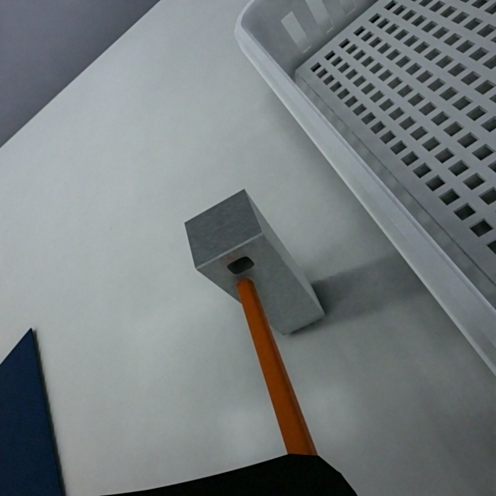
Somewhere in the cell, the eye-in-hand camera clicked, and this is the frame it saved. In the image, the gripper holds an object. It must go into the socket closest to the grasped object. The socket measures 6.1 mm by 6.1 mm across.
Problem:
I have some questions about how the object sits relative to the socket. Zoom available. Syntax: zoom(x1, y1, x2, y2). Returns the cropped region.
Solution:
zoom(130, 220, 330, 420)
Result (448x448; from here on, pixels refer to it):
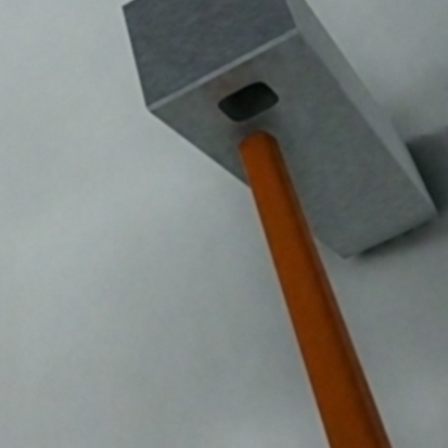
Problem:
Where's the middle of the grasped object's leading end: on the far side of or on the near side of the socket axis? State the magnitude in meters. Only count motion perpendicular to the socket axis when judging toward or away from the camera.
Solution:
0.006 m to the far side
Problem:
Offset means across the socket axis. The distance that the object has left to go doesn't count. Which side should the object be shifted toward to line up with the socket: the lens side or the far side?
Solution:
the lens side
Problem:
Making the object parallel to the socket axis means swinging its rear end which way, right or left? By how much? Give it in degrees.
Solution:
0°
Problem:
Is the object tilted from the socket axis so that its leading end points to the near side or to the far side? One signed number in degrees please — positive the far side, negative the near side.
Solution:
1
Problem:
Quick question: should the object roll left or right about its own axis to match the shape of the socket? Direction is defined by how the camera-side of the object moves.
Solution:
Right
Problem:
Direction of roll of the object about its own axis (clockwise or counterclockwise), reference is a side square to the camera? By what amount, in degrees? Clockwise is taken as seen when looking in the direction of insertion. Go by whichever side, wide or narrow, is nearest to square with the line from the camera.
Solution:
23° counterclockwise
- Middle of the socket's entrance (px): (248, 102)
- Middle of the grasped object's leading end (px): (256, 139)
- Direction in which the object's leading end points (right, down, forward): [-0.29, -0.76, 0.59]
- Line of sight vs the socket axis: 57°
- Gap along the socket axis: 0.001 m
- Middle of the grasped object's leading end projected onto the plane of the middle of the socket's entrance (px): (253, 131)
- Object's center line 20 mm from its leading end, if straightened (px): (310, 302)
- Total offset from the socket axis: 0.006 m
